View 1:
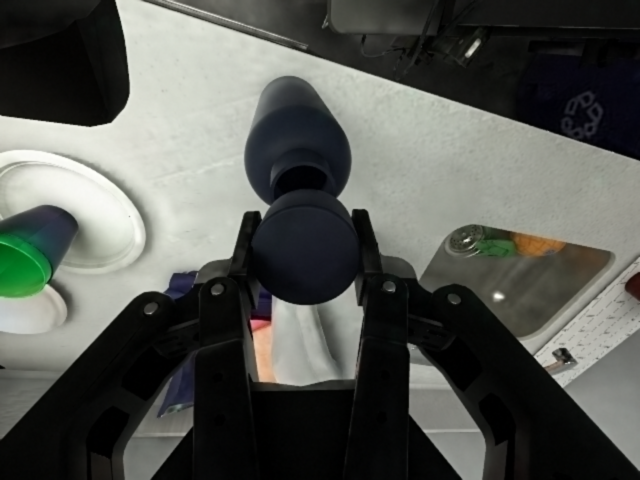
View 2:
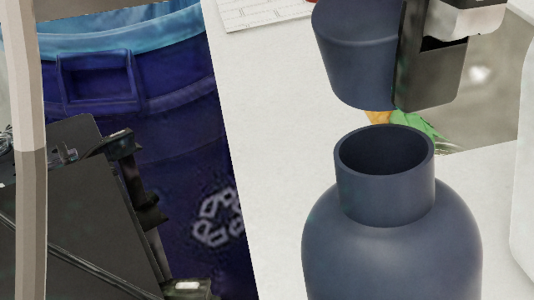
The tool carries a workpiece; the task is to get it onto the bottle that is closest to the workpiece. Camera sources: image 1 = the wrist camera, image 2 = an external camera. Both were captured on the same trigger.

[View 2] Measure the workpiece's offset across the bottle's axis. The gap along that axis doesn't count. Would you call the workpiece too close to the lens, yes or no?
No

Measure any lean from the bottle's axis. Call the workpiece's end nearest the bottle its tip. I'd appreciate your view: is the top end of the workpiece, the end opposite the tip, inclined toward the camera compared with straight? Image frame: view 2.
Yes

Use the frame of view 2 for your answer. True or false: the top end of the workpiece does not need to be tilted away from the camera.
False

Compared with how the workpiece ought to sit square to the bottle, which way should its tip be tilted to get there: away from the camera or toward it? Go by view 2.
Toward it

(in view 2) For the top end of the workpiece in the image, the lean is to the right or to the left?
left

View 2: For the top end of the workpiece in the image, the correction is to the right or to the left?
right

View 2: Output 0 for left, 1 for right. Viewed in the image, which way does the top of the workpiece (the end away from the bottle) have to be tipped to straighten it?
1

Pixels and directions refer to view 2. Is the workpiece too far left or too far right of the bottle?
right
